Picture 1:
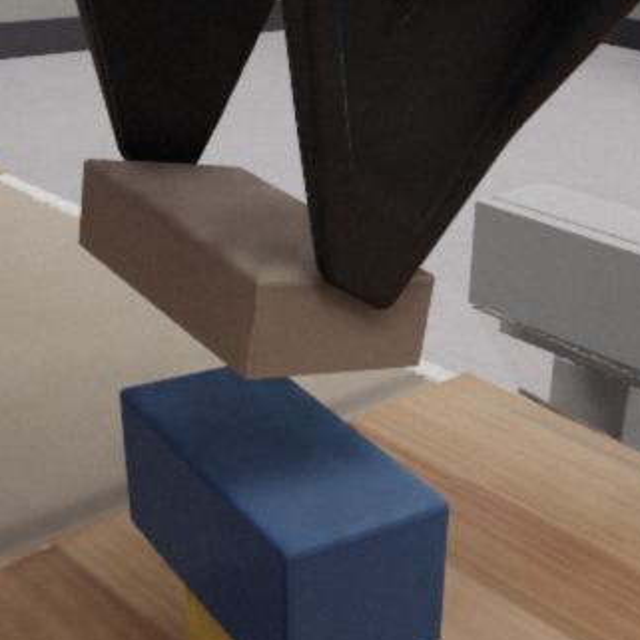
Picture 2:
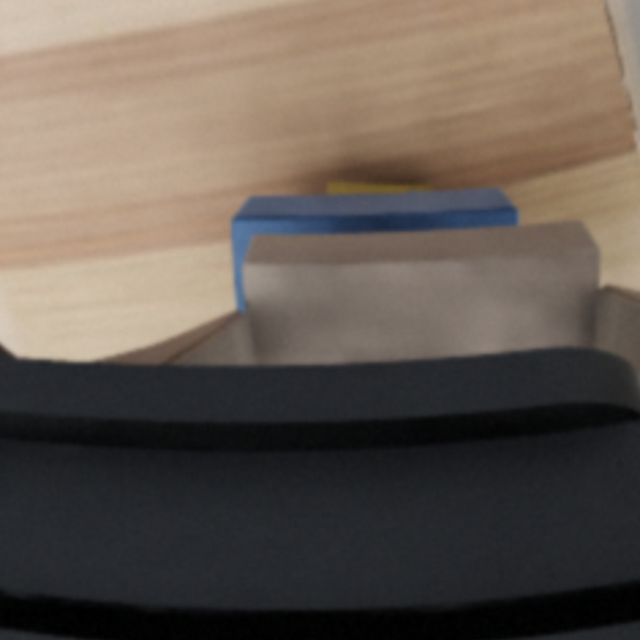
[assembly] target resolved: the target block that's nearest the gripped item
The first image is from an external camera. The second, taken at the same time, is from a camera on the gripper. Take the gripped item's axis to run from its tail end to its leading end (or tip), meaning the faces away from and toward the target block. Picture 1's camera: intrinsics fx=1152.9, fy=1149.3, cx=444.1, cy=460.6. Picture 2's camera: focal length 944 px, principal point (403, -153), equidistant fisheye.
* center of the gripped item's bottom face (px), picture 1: (237, 300)
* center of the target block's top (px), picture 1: (273, 439)
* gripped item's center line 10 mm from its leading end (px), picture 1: (244, 236)
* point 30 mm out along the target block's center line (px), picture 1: (269, 257)
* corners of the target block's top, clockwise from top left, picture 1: (114, 387), (264, 354), (455, 498), (284, 554)
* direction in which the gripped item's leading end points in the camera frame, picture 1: [-0.18, 0.90, 0.41]
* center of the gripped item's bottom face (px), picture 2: (421, 301)
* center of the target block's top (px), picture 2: (377, 281)
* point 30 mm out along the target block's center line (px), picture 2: (379, 325)
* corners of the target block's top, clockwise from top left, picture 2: (229, 216), (519, 206), (523, 337), (236, 347)
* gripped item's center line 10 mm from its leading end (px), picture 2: (424, 325)
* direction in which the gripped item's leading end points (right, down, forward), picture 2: [-0.04, 0.04, 1.00]
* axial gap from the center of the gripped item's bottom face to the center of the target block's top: 21 mm
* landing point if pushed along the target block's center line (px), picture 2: (415, 272)
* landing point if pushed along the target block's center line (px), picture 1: (241, 421)
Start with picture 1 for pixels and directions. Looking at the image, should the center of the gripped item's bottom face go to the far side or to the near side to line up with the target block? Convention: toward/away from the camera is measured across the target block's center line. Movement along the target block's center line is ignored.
near side
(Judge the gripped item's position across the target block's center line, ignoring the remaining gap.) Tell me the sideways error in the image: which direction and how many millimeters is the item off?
Left, 5 mm
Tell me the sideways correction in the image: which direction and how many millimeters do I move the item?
Right, 5 mm
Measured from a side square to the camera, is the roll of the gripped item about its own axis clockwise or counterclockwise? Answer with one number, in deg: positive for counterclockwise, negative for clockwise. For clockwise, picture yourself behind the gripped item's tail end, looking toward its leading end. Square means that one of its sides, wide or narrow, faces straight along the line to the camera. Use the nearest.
+29
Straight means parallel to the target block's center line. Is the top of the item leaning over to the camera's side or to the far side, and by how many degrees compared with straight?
To the far side, 4 degrees.
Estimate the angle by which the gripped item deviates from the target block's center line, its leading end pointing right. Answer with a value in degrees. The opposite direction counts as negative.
-8
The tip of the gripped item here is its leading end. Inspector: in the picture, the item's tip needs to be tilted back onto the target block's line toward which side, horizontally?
Right
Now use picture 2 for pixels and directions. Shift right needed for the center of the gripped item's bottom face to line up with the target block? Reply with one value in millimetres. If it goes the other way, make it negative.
-8
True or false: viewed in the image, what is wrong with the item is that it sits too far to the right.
True
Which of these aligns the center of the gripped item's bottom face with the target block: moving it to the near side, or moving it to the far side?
far side
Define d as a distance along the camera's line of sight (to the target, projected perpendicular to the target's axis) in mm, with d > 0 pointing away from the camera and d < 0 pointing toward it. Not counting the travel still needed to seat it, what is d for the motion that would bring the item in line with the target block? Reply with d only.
1
